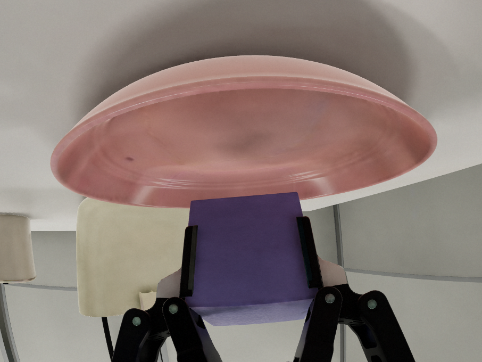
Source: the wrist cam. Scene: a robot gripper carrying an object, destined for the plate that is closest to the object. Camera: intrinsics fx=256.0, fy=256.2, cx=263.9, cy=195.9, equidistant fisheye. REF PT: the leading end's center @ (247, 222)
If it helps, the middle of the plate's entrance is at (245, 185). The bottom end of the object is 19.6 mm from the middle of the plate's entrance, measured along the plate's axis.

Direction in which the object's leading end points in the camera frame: [-0.08, -0.79, 0.60]
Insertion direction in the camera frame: [-0.08, -0.99, 0.15]
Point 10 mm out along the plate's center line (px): (247, 203)
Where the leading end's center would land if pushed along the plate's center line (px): (245, 192)
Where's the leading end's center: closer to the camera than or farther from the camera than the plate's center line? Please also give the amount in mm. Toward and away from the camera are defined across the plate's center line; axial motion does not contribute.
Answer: Unclear from this view: probably between 13.0 mm farther and 26.0 mm farther. A closer look or another angle would help.
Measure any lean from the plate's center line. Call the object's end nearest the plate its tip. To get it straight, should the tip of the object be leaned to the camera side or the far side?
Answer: Lean it 28.8° to the camera side.
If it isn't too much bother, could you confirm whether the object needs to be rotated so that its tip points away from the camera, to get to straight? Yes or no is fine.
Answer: No
